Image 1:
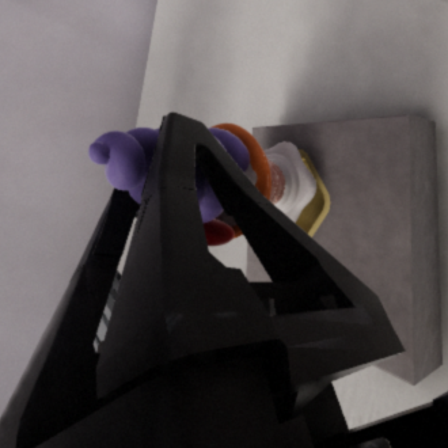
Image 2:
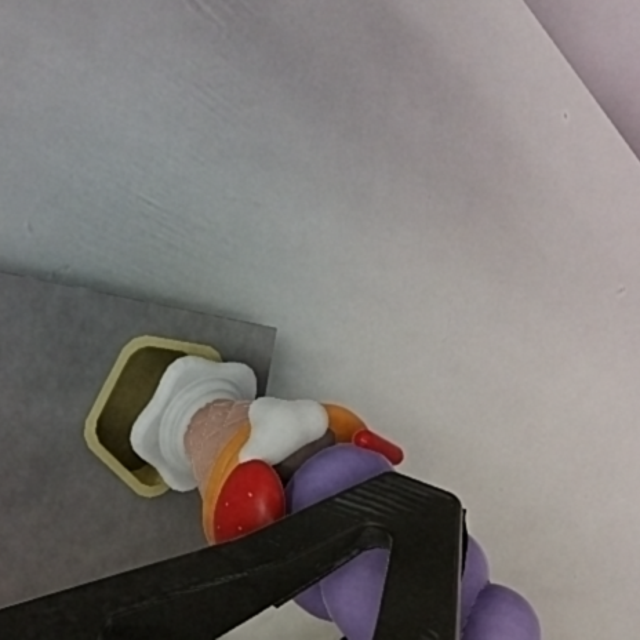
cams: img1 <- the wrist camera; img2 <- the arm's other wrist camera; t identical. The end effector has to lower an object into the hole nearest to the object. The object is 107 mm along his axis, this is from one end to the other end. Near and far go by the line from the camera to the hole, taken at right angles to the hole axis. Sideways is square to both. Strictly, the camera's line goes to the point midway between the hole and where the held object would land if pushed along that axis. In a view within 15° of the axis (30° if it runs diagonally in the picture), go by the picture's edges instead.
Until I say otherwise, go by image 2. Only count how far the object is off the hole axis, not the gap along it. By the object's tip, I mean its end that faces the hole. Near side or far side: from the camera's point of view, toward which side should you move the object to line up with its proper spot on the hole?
Near side
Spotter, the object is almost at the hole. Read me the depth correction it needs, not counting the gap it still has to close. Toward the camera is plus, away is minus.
+6 mm
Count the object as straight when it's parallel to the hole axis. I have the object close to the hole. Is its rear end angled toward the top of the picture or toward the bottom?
Bottom
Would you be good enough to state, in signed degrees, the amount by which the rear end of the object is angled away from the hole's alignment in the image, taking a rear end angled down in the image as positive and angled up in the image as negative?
+9°
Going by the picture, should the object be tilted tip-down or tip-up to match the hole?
tip-down
